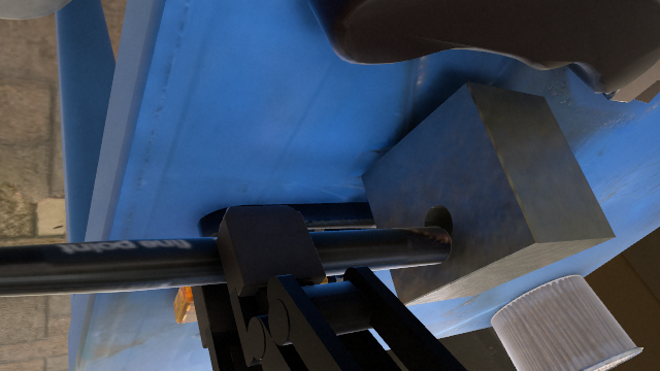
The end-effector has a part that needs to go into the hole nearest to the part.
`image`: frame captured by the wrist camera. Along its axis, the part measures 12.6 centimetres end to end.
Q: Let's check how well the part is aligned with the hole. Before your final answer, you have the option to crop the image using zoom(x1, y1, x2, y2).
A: zoom(330, 140, 530, 340)
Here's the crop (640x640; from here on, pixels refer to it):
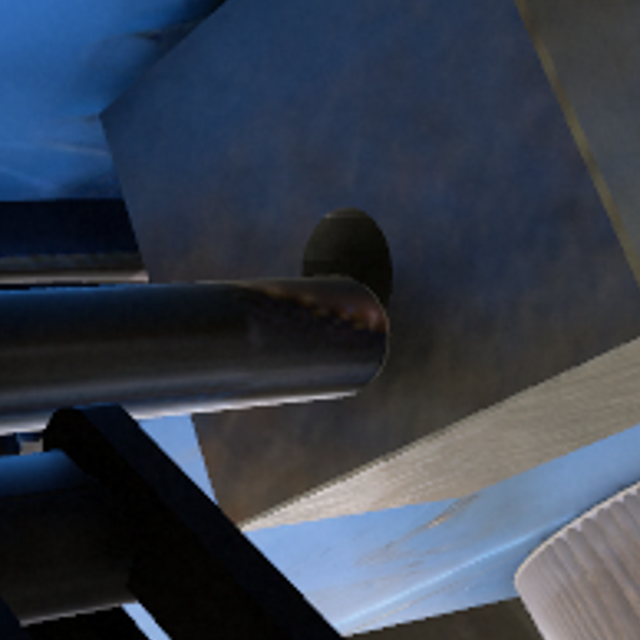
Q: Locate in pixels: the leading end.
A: [354, 334]
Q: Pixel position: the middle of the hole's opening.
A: [345, 272]
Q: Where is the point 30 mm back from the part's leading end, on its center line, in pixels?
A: [94, 349]
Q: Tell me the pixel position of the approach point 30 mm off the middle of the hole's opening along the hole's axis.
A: [92, 281]
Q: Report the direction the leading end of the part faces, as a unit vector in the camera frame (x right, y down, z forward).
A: [0.84, 0.03, 0.55]
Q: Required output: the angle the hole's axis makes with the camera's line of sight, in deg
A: 44°
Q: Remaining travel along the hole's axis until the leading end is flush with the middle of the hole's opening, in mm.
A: 2.4 mm
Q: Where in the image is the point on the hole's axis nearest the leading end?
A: [327, 272]
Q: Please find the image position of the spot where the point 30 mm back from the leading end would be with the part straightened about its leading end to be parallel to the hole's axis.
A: [94, 352]
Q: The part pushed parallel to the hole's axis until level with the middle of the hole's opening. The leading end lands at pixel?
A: [372, 333]
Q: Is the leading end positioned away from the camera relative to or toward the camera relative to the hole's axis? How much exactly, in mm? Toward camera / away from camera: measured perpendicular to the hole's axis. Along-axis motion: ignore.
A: Toward, 2.9 mm
